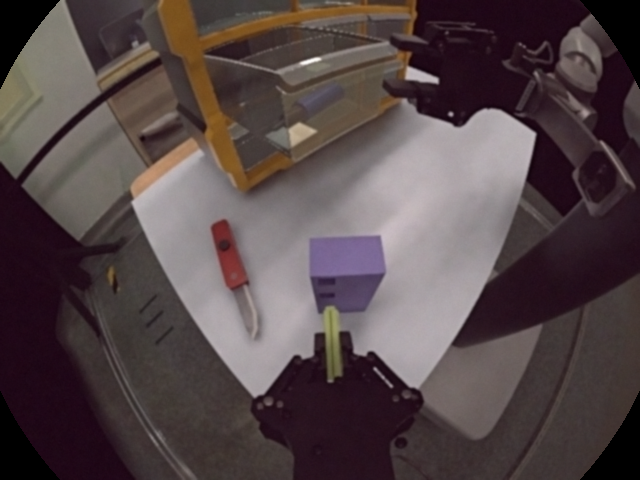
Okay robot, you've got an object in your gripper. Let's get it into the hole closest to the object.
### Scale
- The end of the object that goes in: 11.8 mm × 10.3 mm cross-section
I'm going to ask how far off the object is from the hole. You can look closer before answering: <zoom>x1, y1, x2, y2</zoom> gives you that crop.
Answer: <zoom>290, 280, 400, 390</zoom>
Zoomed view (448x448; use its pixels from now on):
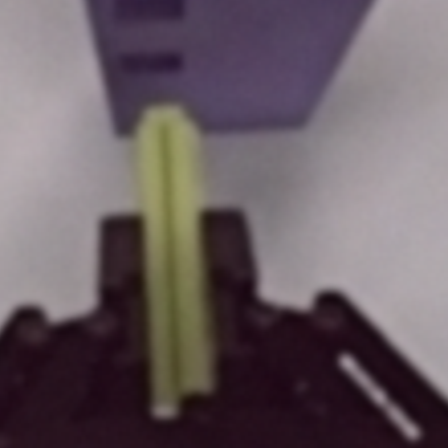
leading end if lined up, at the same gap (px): [152, 113]
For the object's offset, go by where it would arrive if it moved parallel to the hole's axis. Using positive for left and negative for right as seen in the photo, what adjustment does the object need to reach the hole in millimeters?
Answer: +2.6 mm
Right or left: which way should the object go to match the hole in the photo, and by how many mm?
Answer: Left, 2.6 mm
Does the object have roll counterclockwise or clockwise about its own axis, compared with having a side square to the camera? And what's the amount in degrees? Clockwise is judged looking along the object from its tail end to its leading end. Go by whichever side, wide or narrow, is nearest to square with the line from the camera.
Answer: Hard to tell from this view: probably between 10 deg clockwise and 20 deg counterclockwise. I'd look again from closer, or from another side.
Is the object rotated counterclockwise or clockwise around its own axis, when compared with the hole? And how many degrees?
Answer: Hard to tell from this view: probably between 15 deg clockwise and 16 deg counterclockwise. I'd look again from closer, or from another side.
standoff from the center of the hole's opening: 10.0 mm
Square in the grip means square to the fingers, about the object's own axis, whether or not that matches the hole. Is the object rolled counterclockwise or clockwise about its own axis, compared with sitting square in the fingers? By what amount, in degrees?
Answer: Can't tell exactly from this view: somewhere between 10 deg clockwise and 21 deg counterclockwise. A closer look or another angle would help.
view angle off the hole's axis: 73 deg
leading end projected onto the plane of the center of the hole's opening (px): [164, 61]
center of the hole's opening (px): [150, 63]
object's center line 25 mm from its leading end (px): [172, 242]
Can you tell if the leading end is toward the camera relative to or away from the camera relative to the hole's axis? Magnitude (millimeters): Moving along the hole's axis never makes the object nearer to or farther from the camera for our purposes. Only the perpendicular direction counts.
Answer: Hard to tell from this view: somewhere between 8.0 mm toward and 3.0 mm away. A closer look or another angle would help.
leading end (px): [166, 111]
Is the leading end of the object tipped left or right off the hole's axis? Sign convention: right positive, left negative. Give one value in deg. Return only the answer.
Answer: -1
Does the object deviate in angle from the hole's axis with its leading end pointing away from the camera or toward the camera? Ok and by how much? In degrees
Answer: toward, 1 deg
